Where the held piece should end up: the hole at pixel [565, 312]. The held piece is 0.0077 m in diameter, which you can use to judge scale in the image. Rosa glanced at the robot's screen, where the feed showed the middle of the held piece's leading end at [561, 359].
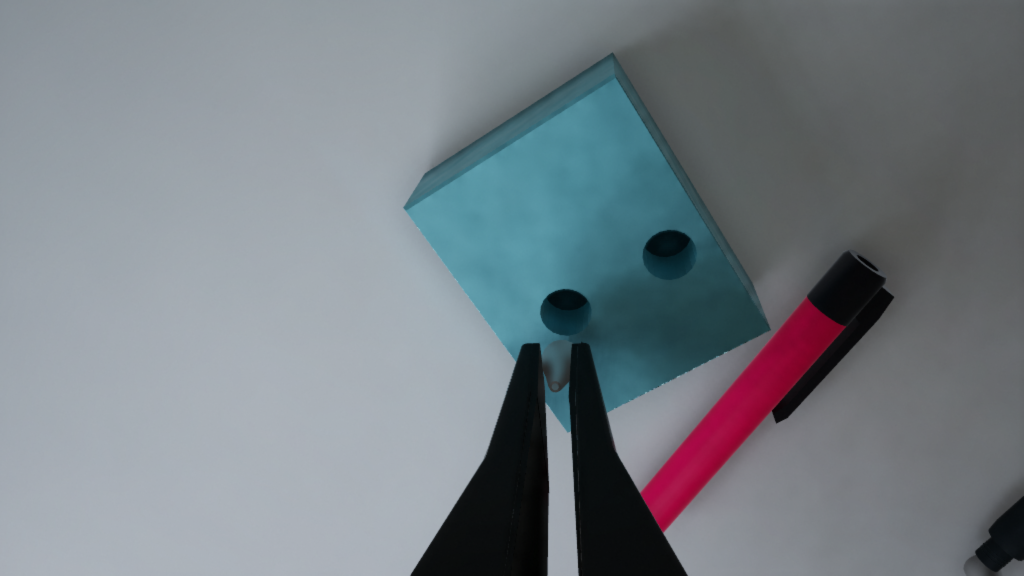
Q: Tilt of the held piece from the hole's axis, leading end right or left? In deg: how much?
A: Right, 3°

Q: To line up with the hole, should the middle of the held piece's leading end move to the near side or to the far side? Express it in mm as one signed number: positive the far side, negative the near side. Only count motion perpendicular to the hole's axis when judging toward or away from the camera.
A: -8

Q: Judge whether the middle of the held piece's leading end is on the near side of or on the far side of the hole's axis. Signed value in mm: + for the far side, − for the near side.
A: 8

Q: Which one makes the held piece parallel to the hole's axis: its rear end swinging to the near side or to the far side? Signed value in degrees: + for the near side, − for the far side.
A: -15

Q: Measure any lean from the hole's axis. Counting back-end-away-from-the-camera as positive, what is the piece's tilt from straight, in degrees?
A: -15 degrees
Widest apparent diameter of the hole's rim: 51 px
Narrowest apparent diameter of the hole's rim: 46 px
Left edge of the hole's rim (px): [540, 310]
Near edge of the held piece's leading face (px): [563, 339]
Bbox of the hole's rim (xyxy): [540, 289, 591, 335]
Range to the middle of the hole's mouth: 16.9 cm
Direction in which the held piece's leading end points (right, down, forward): [0.12, -0.16, 0.98]
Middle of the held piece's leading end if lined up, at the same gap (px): [565, 322]
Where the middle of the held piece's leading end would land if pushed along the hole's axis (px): [562, 349]
